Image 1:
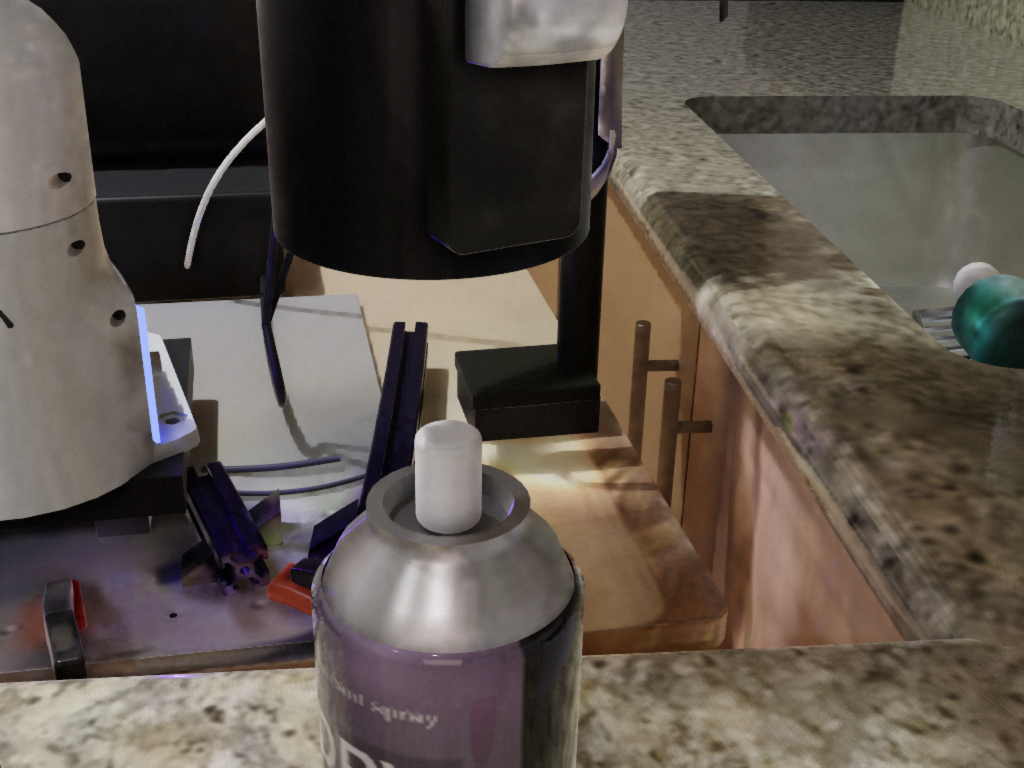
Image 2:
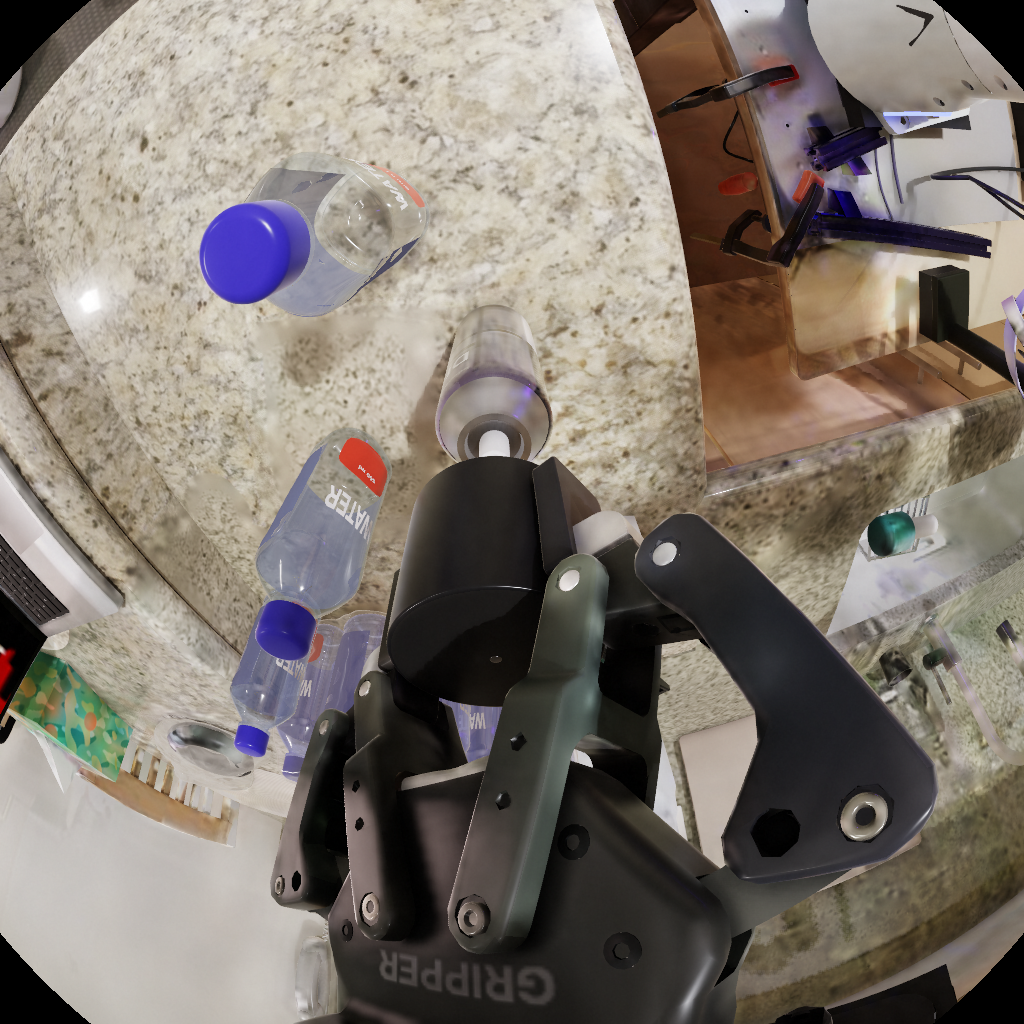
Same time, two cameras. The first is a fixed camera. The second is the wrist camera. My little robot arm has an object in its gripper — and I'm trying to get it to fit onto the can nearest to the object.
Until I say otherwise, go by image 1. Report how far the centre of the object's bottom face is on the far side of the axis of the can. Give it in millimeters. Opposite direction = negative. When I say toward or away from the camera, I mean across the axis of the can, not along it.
0.9

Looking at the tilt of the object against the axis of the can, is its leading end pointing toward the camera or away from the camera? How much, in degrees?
0°

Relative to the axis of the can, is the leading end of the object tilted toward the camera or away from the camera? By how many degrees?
0°

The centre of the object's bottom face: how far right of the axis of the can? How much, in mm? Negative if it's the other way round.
-2.4

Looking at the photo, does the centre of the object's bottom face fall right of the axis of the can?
no

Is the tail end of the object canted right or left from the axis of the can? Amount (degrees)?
0°
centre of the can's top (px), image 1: (448, 432)
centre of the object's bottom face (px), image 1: (432, 224)
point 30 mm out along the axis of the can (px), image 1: (447, 273)
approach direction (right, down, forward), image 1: [-0.02, 0.90, 0.43]
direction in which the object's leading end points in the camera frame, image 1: [-0.02, 0.90, 0.44]
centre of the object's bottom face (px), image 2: (495, 527)
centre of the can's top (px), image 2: (494, 465)
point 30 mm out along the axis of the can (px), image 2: (494, 516)
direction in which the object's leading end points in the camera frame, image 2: [-0.03, -0.63, 0.78]
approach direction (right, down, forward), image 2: [-0.04, -0.63, 0.78]
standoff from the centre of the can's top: 38.2 mm
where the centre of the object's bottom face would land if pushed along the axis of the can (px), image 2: (494, 460)
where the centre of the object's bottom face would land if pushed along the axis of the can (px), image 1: (434, 430)
